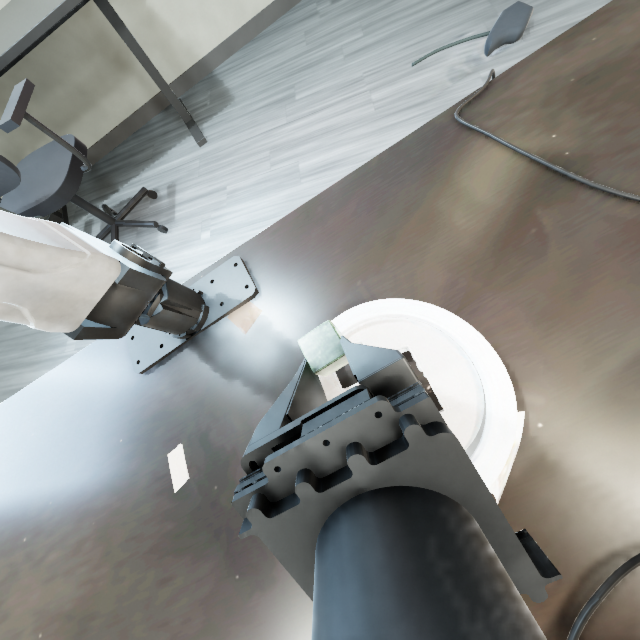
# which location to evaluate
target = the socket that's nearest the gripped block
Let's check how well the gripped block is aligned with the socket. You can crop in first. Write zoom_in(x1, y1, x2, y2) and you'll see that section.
zoom_in(280, 310, 400, 430)
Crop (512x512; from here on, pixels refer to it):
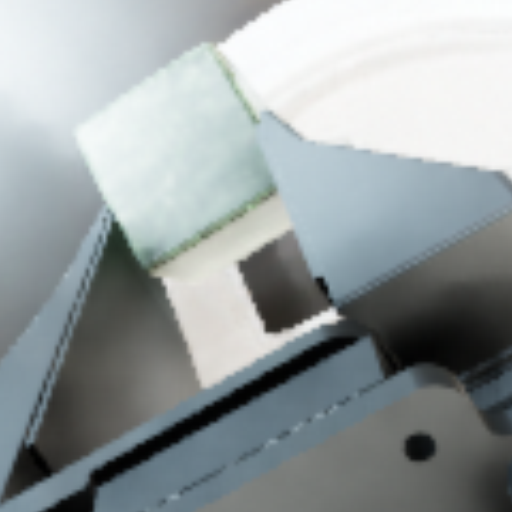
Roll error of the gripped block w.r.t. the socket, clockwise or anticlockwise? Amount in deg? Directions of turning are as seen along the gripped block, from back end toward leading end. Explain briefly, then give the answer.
Across its leading end, its midline runs from [161, 222] to [288, 140]
Matched to the socket, that would run from [157, 215] to [292, 148]
So it's rolled about 6° anticlockwise
So: 6° anticlockwise
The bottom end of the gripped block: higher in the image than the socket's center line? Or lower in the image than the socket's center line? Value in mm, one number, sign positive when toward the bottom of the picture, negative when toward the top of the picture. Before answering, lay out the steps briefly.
Leading end at [224, 182], socket at [307, 234]
Gap along the axis ≈ 41.1 mm
Pushed straight in, it lands at [261, 207]
Its miss has a component of 27.9 px toward the top of the picture
Scale that way ≈ 4.38 px/mm
Offset = 27.9 / 4.38 = 6.4 mm
So: -6.4
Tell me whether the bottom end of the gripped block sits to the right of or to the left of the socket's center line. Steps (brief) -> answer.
Leading end at [224, 182], socket at [307, 234]
Gap along the axis ≈ 41.1 mm
Pushed straight in, it lands at [261, 207]
Its miss has a component of 44.9 px to the left
Scale that way ≈ 4.31 px/mm
Offset = 44.9 / 4.31 = 10.4 mm
So: Left
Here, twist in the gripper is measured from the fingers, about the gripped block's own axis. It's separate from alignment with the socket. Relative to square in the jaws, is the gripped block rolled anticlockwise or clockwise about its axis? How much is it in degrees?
2° anticlockwise
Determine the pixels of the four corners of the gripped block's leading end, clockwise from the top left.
[128, 160], [251, 80], [329, 205], [196, 289]
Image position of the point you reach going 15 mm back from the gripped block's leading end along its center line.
[202, 168]
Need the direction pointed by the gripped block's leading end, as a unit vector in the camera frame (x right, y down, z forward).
[0.32, 0.29, 0.90]
